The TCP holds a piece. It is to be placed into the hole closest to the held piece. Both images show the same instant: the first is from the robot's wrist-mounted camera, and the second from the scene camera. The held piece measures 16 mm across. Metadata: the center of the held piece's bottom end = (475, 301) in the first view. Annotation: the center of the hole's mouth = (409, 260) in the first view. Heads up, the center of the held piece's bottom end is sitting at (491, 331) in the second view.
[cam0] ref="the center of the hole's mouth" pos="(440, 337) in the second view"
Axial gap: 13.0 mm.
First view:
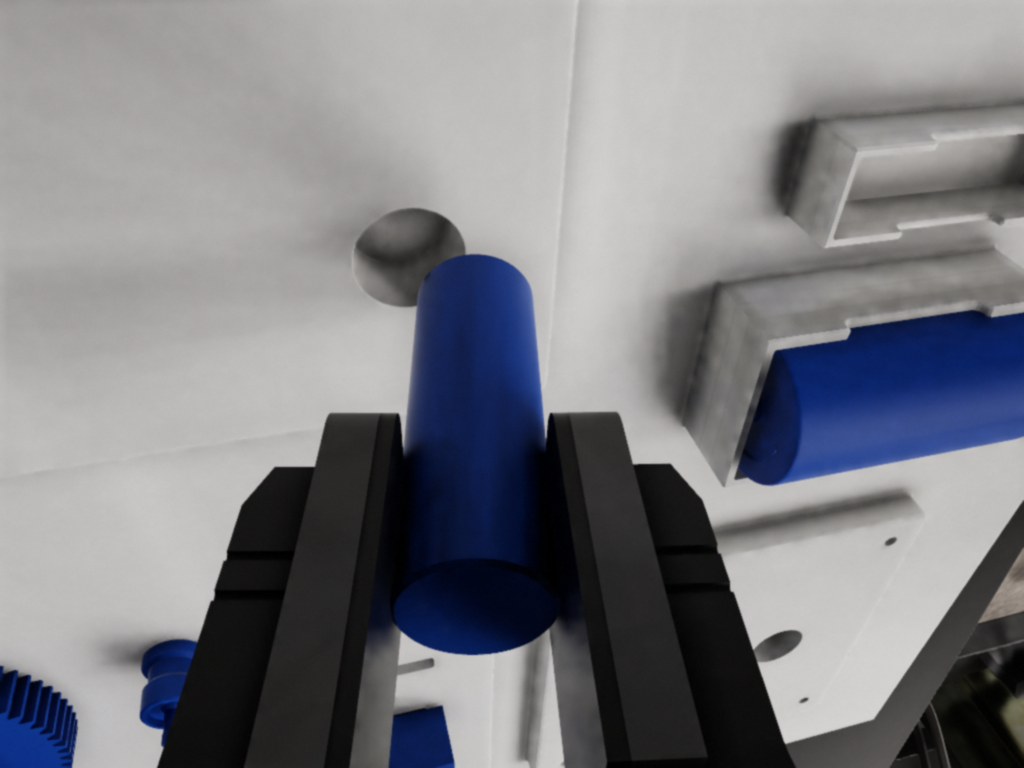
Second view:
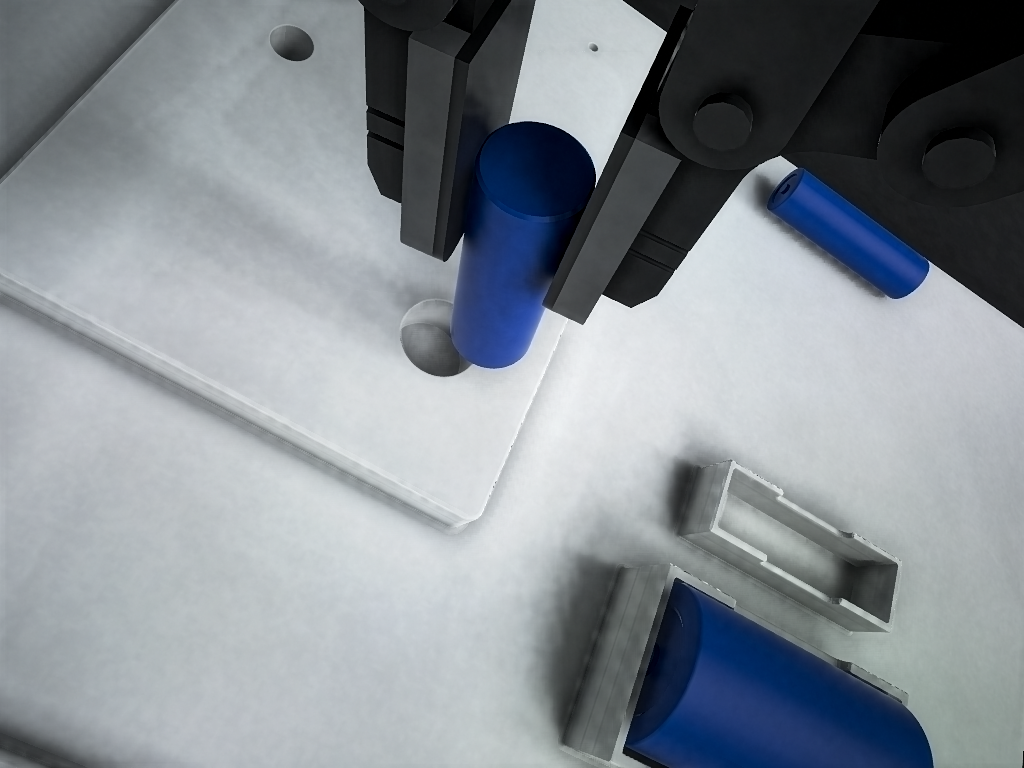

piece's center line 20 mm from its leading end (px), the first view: (475, 399)
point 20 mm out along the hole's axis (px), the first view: (435, 339)
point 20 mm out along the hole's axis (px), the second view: (470, 299)
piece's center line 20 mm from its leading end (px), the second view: (505, 279)
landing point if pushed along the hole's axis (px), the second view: (470, 353)
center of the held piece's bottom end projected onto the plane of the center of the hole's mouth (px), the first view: (455, 253)

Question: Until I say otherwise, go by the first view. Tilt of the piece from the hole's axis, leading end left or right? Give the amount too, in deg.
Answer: 13° right

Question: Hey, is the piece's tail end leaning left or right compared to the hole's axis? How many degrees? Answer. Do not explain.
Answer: 13° left

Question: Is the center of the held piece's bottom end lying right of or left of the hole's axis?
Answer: right

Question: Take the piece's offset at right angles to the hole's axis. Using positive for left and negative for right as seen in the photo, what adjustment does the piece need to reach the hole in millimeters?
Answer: +7 mm
